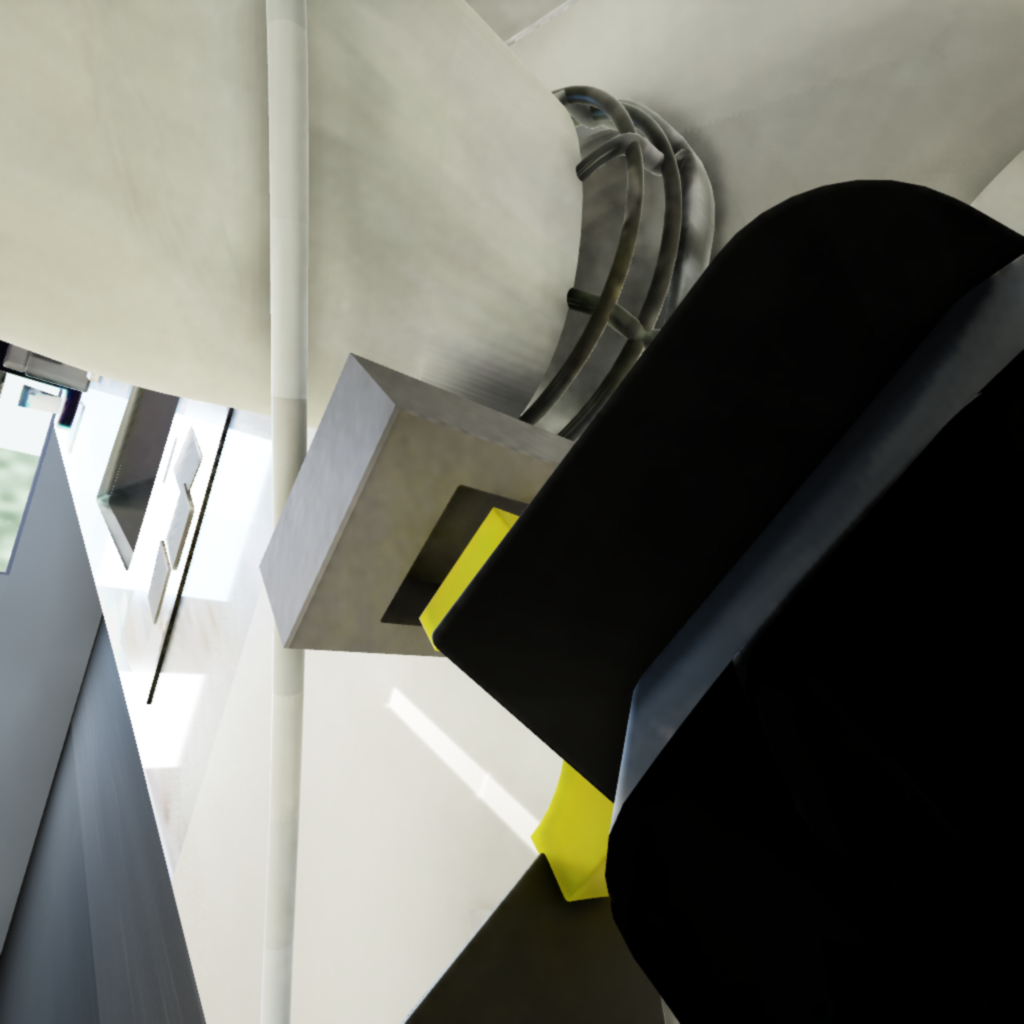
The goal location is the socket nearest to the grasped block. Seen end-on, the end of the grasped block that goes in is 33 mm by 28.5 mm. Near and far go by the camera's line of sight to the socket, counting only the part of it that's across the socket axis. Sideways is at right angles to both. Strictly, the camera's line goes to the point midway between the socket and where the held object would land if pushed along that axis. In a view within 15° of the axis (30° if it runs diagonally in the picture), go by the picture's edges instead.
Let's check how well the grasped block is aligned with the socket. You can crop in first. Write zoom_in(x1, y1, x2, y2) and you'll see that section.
zoom_in(270, 280, 720, 730)
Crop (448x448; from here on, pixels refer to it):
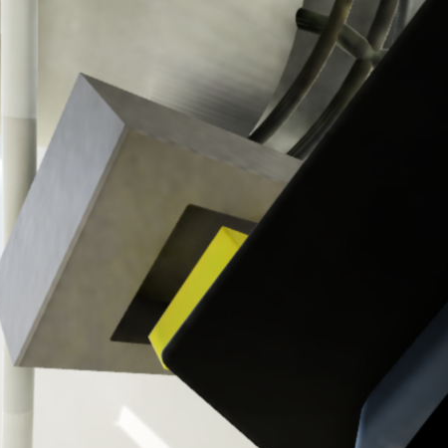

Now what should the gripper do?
Tilt the grasped block's tail end 3° away from the camera, pivoting on its leading end. Turn it 4° counterclockwise, as seen from its tail end. Move the grasped block 2 mm left and 5 mm toward the camera. Then guide it straight in.
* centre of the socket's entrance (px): (218, 287)
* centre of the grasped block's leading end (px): (239, 297)
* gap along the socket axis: 1 mm
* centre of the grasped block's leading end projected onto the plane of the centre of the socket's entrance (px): (237, 294)
